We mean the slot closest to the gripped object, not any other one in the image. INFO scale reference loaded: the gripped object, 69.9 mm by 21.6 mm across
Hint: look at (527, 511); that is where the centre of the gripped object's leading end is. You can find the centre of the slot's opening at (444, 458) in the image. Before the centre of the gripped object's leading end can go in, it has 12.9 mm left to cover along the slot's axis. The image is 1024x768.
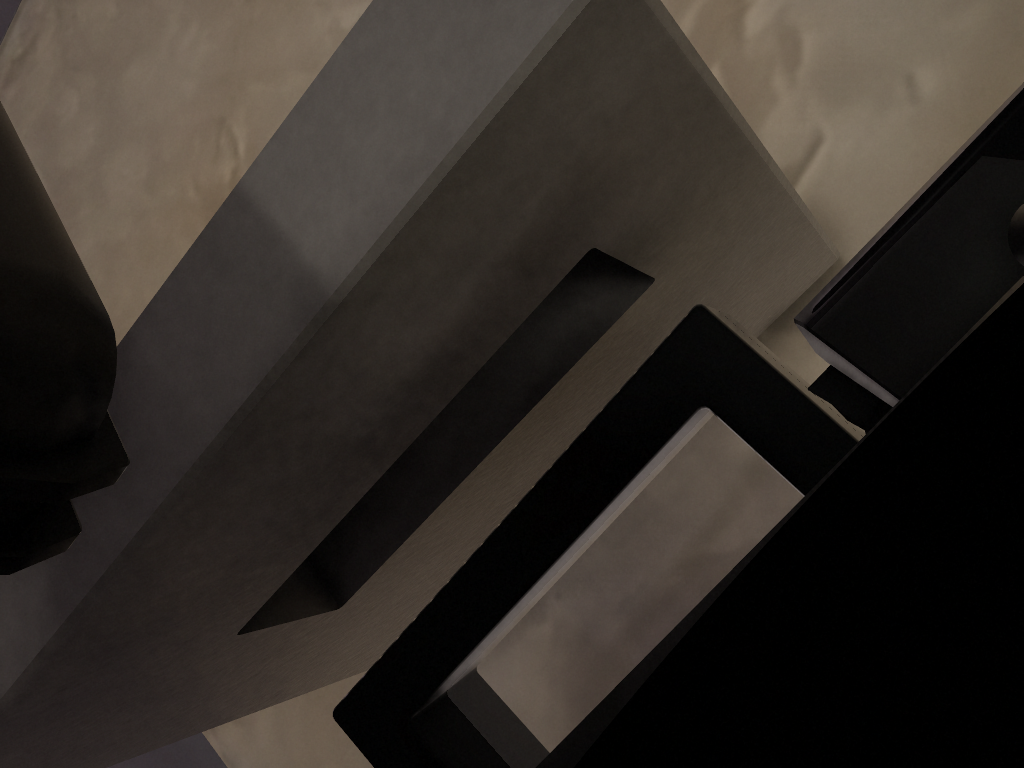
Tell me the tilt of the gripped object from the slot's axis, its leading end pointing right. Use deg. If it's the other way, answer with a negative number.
-6
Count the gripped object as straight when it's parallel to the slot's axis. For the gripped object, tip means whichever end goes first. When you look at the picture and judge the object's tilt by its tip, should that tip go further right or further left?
The tip should go further right.
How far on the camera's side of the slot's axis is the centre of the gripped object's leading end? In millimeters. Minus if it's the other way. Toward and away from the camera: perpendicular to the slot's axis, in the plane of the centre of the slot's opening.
0
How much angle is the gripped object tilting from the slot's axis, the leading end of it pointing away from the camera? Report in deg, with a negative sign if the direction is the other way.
-6
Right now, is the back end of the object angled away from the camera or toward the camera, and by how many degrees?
Away from the camera, 6 degrees
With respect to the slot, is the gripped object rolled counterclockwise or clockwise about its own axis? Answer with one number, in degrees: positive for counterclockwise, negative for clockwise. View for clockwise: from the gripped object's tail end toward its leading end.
-1
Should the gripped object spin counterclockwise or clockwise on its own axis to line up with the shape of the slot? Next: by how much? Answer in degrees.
1° counterclockwise
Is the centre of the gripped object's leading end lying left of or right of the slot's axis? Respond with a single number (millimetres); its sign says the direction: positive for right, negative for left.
+4
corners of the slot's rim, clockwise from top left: (592, 246), (656, 279), (340, 608), (234, 636)
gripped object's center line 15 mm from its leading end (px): (611, 596)
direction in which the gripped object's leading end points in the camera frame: [-0.69, -0.68, 0.25]
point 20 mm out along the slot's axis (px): (535, 576)
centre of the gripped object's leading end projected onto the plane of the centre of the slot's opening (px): (469, 437)
